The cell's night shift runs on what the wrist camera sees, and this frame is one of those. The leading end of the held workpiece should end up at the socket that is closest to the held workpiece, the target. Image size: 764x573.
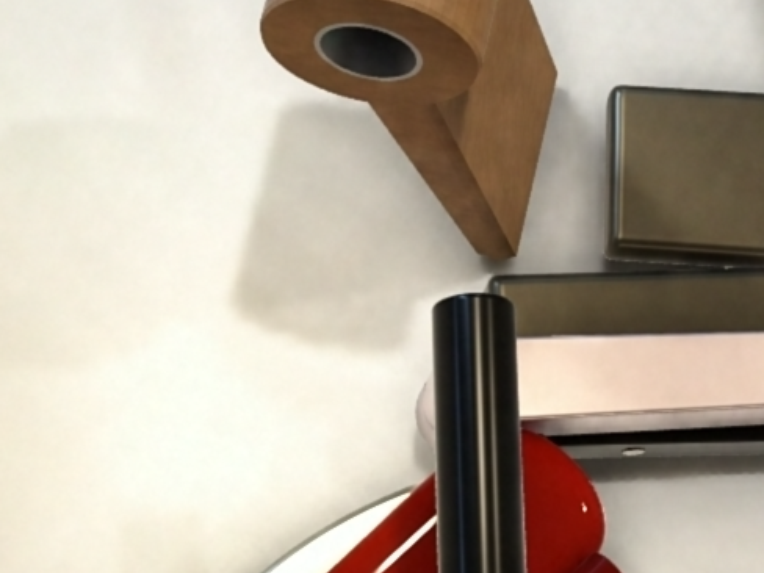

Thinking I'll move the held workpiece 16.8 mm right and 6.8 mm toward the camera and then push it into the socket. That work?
No. That move goes the wrong way. Tilt the held workpiece's tail end 14° left, pivoting on its leading end. Shift the held workpiece 16.8 mm left and 6.8 mm toward the camera. Then slide it straight in.
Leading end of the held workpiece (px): (472, 305)
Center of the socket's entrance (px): (368, 52)
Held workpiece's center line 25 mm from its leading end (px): (480, 538)
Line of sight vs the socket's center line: 63°
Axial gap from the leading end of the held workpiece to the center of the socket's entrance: 22.4 mm
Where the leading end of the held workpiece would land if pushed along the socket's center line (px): (517, 112)
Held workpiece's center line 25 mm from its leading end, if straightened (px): (420, 531)
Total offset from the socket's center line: 18.1 mm
